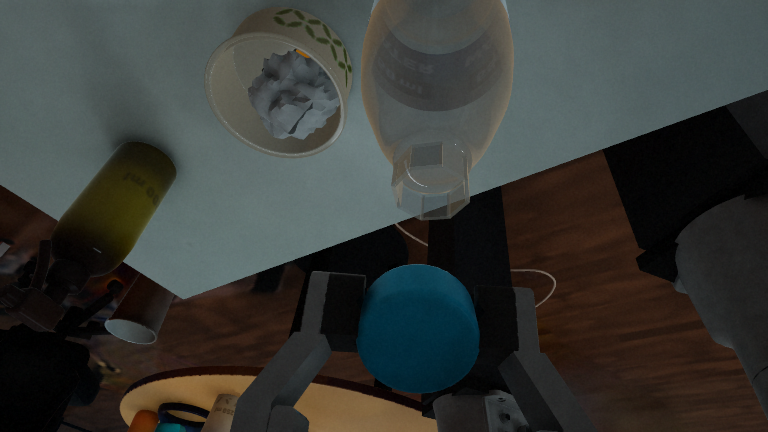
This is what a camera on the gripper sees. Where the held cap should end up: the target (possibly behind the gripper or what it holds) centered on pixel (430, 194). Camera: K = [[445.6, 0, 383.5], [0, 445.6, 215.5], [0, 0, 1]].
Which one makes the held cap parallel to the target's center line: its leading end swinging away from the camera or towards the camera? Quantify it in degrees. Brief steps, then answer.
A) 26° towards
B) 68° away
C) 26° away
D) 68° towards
If it were straight, the held cap would be seen about 59° from end-on
It's seen about 33° from end-on
Its back end leans 59 - 33 = 26° towards the camera, so its leading end points away from the camera
Final answer: A

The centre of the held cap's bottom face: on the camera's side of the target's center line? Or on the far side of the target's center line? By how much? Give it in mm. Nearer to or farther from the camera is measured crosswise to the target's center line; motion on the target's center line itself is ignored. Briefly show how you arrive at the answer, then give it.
Leading end at (417, 312), target at (430, 194)
Gap along the axis ≈ 37.0 mm
Pushed straight on, it lands at (422, 215)
Its miss has a component of 21.7 px away from the camera
Scale that way ≈ 2.15 px/mm
Offset = 21.7 / 2.15 = 10.1 mm
Final answer: 10.1 mm to the far side

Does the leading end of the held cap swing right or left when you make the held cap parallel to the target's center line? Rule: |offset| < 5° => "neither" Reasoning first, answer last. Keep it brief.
Leading end at (417, 312)
10 mm back along its center line: (417, 333)
If it were straight, that would be at (415, 345)
The difference has a component of 1.6 px right
At about 3.86 px/mm, that's 1.6 / 3.86 = 0.4 mm
Its back end leans asin(0.4 / 10) = 2° that way, so its leading end points left
Final answer: neither
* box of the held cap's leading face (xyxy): [362, 262, 473, 357]
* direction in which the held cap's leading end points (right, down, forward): [0.06, -0.35, 0.93]
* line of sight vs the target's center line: 44°
